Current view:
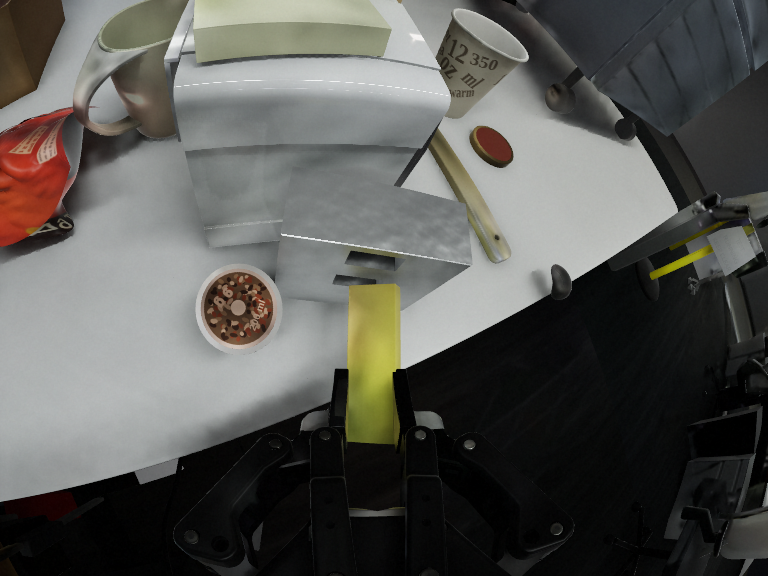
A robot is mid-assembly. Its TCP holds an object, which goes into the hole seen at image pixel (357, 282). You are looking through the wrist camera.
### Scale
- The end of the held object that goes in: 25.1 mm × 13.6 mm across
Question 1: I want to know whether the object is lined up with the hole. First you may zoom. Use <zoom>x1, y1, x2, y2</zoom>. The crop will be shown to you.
<zoom>250, 180, 510, 440</zoom>
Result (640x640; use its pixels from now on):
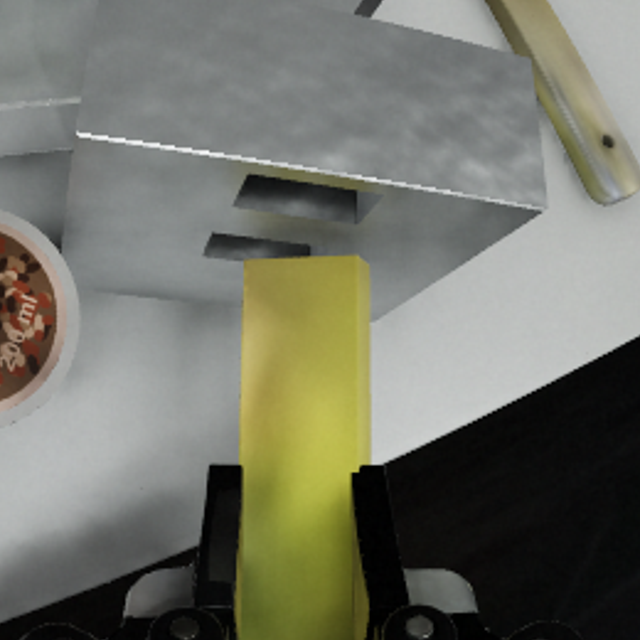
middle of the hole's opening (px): [264, 252]
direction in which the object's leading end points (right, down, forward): [0.00, -0.97, 0.24]
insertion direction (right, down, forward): [0.01, -0.94, 0.33]
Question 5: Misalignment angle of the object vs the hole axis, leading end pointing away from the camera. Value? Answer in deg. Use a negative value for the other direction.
-5
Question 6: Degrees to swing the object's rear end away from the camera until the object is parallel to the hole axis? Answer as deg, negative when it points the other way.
-5
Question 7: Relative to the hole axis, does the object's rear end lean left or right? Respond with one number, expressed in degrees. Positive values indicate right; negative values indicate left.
+1
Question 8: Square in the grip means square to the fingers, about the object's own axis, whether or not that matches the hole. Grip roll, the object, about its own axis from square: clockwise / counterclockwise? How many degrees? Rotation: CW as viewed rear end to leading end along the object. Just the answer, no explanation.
counterclockwise, 15°
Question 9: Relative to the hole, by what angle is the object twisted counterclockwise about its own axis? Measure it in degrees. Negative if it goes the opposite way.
+31
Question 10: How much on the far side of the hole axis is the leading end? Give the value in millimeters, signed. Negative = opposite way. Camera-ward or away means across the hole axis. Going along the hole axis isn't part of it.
-8.5
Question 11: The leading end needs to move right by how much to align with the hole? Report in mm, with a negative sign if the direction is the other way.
-9.7
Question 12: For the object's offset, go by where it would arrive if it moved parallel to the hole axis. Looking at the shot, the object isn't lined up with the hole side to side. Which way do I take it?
Left
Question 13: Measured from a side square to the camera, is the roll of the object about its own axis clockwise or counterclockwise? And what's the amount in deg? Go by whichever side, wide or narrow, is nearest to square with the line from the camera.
counterclockwise, 13°
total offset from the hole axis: 12.9 mm
